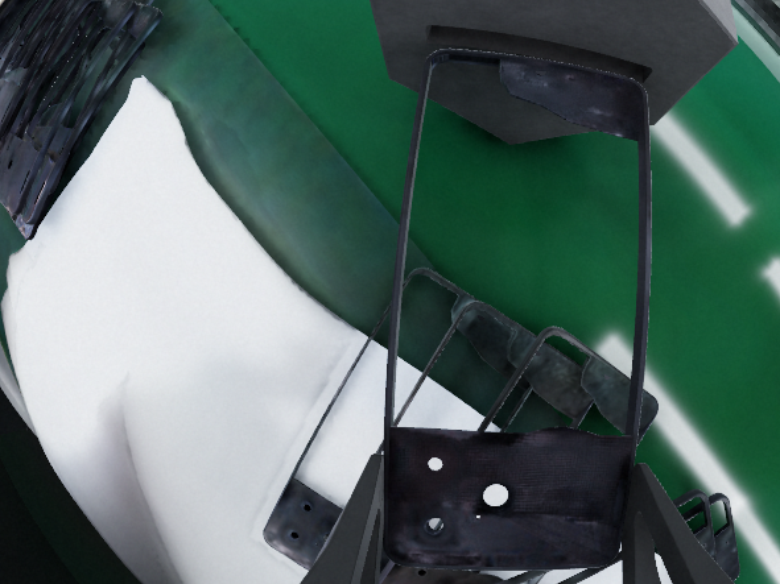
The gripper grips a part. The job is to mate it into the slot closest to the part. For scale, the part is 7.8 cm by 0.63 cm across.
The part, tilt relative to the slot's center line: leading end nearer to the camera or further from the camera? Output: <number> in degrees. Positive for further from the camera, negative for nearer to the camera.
1

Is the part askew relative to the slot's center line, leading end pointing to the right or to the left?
left

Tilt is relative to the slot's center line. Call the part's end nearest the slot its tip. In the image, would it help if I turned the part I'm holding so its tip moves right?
Yes

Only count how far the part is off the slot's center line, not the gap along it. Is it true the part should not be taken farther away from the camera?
No

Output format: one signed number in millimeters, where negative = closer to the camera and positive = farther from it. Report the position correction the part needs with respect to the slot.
1.6
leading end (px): (540, 62)
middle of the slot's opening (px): (540, 49)
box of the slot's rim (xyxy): [425, 24, 654, 83]
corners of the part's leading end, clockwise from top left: (436, 46), (639, 78), (632, 86), (437, 56)
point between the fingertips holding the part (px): (512, 470)
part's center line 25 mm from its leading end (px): (537, 120)

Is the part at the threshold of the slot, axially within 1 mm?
no
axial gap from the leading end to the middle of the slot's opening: 7.8 mm
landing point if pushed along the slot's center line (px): (542, 46)
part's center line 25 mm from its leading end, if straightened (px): (533, 120)
